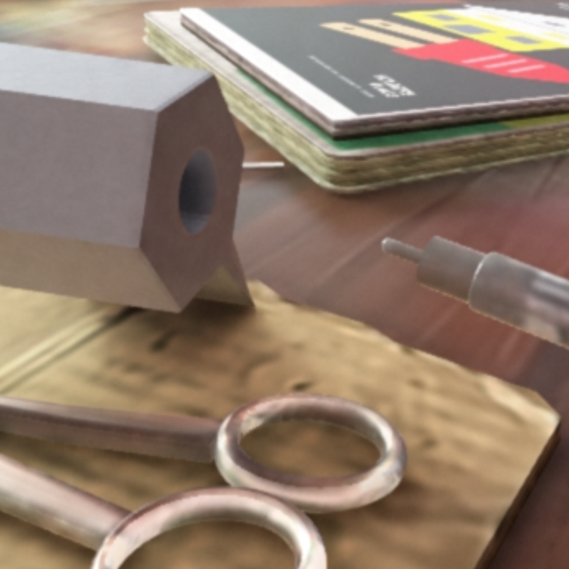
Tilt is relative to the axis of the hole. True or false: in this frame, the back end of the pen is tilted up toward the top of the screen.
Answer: False
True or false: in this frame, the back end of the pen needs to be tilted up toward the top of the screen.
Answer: True
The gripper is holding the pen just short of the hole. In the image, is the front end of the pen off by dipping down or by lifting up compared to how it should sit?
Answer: up
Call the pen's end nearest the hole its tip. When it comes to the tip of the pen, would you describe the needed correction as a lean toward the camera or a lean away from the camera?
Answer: Toward
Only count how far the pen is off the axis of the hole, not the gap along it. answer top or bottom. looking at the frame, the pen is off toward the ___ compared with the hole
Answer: bottom
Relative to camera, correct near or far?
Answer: Far
